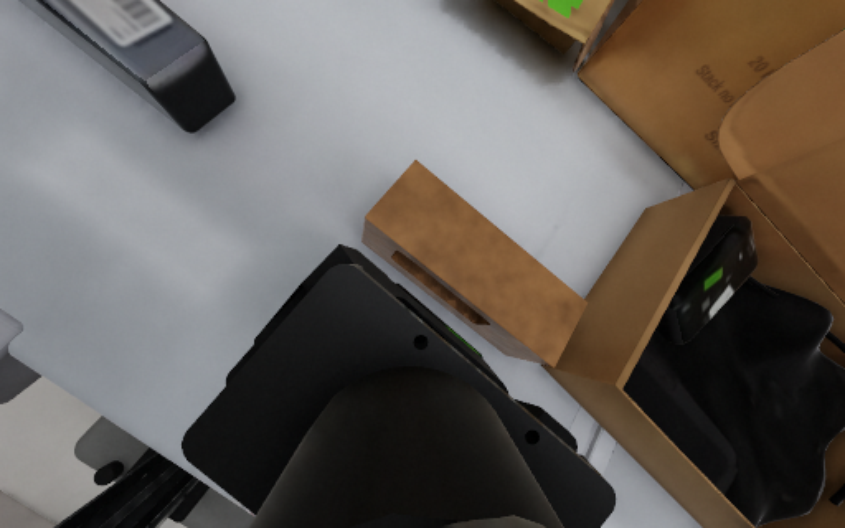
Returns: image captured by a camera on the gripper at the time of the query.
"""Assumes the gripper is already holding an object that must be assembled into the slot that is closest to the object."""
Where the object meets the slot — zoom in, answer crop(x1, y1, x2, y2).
crop(310, 170, 570, 430)
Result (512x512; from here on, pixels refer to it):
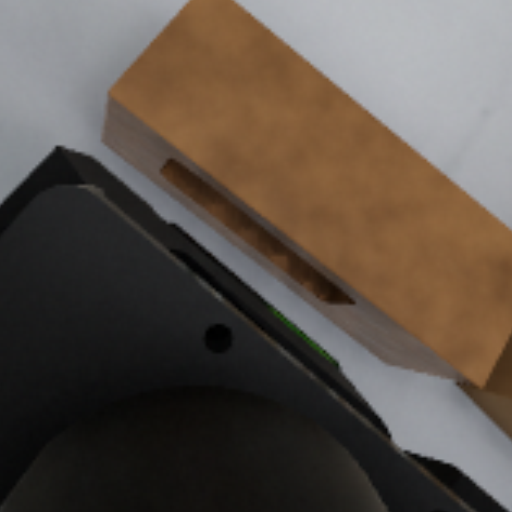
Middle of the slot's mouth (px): (254,235)
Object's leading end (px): (250,293)
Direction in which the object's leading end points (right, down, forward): [0.62, -0.73, 0.29]
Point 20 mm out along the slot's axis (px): (219,283)
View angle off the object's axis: 80°
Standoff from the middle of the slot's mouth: 17.2 mm
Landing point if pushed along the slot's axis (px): (280,250)
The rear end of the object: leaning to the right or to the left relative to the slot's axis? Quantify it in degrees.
3° left
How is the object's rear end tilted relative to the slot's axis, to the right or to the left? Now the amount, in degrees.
3° left
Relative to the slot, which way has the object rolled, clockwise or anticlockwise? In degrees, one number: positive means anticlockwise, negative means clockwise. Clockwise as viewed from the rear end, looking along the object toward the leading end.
2
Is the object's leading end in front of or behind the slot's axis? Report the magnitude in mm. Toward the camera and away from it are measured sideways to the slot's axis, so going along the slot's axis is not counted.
Hard to tell from this view: somewhere between 16.0 mm in front and 2.0 mm behind. A closer look or another angle would help.
